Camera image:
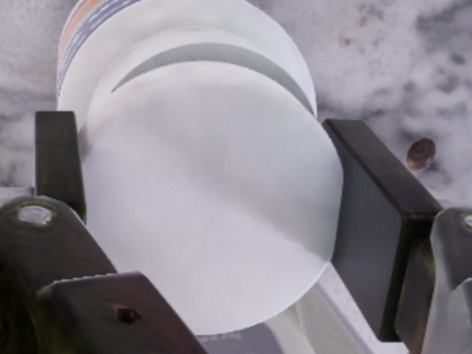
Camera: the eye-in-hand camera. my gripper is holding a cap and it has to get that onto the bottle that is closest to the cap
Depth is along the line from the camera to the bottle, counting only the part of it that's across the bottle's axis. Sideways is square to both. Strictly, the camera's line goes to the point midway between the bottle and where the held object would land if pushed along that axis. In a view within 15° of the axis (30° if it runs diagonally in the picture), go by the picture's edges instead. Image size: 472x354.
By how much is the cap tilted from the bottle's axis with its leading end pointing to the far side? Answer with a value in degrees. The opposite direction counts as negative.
-4
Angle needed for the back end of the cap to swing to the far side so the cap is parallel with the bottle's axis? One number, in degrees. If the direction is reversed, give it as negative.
-4
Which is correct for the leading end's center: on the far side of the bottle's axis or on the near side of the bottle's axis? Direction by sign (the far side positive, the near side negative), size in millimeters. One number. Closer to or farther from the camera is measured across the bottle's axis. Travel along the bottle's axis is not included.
4
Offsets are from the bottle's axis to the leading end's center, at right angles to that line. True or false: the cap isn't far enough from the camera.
False
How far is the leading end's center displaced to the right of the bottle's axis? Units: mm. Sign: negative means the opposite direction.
-4
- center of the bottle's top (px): (204, 155)
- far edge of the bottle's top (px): (250, 254)
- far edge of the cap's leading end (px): (245, 294)
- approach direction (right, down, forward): [0.06, -0.23, 0.97]
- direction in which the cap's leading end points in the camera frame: [0.03, -0.29, 0.96]
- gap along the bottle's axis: 2 mm
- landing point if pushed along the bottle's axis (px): (193, 184)
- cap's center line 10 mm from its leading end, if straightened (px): (203, 207)
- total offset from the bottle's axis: 6 mm
